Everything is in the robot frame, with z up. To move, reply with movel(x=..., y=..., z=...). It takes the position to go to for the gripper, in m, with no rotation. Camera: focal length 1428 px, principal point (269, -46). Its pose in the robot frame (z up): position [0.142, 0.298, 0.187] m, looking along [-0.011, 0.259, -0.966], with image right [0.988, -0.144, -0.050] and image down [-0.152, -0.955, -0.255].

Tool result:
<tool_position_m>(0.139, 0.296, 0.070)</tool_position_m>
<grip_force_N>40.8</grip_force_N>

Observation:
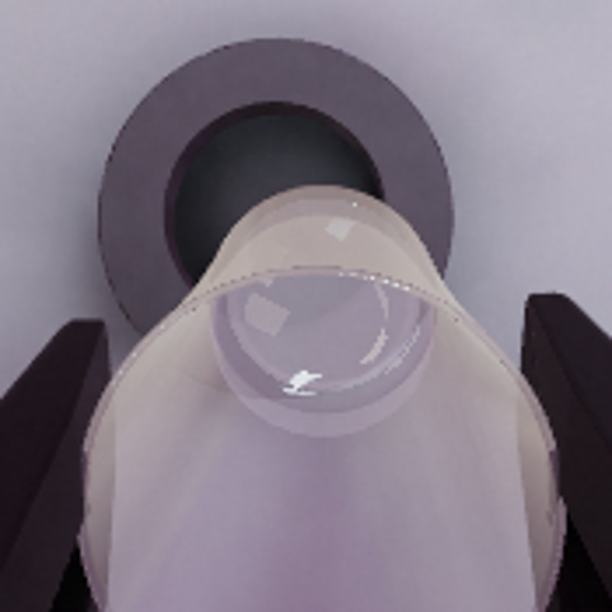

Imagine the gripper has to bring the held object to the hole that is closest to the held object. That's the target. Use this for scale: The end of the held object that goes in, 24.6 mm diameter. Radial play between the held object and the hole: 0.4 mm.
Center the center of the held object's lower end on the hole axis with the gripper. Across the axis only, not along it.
movel(x=0.135, y=0.306, z=0.070)
